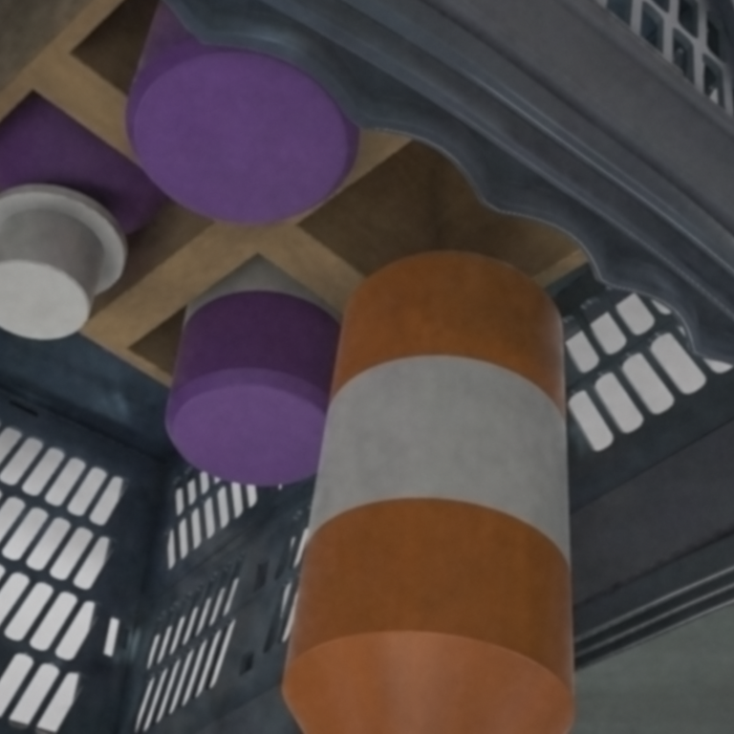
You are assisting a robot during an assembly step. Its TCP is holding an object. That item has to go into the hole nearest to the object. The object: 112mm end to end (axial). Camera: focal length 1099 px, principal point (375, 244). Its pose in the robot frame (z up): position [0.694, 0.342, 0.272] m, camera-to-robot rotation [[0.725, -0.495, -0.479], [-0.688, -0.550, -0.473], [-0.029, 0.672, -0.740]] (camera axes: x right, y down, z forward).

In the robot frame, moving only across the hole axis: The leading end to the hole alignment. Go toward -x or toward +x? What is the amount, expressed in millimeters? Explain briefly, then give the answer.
Move to the right ≈ 0.2 mm, along [0.77, -0.64, 0.00]
Move away from the viewer ≈ 6.8 mm, along [-0.64, -0.77, 0.00]
x: 0.2 × 0.77 + 6.8 × -0.64 = -4.2 mm
Answer: -x, 4.2 mm
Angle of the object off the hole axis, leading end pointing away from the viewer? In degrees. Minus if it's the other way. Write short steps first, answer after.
Leading end at (452, 321)
50 mm back along its center line: (436, 562)
If it were straight, that would be at (460, 561)
The difference has a component of 1.9 px away from the viewer
At about 3.62 px/mm, that's 1.9 / 3.62 = 0.5 mm
Its rear end leans asin(0.5 / 50) = 1° that way, so its leading end points toward the viewer
Answer: -1
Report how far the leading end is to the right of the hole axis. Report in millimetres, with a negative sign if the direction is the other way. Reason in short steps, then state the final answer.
Leading end at (452, 321), hole at (450, 229)
Gap along the axis ≈ 33.4 mm
Pushed straight in, it lands at (449, 204)
Its miss has a component of 0.9 px to the left
Scale that way ≈ 4.79 px/mm
Offset = 0.9 / 4.79 = 0.2 mm
Answer: -0.2
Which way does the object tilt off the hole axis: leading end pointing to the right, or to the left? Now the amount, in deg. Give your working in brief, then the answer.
Leading end at (452, 321)
50 mm back along its center line: (436, 562)
If it were straight, that would be at (460, 561)
The difference has a component of 23.8 px to the left
At about 6.63 px/mm, that's 23.8 / 6.63 = 3.6 mm
Its rear end leans asin(3.6 / 50) = 4° that way, so its leading end points to the right
Answer: right, 4°
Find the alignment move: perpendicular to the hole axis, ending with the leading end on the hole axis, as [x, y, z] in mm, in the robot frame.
[-4.2, -5.3, 0.0]
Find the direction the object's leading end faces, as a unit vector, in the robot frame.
[0.06, -0.04, -1.00]
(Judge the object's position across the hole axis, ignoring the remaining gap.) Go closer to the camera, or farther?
Farther.
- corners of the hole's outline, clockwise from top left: (295, 223), (462, 100), (606, 235), (440, 335)
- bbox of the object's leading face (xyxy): [351, 245, 556, 387]
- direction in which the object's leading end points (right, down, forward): [0.10, -0.68, 0.73]
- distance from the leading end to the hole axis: 6.8 mm
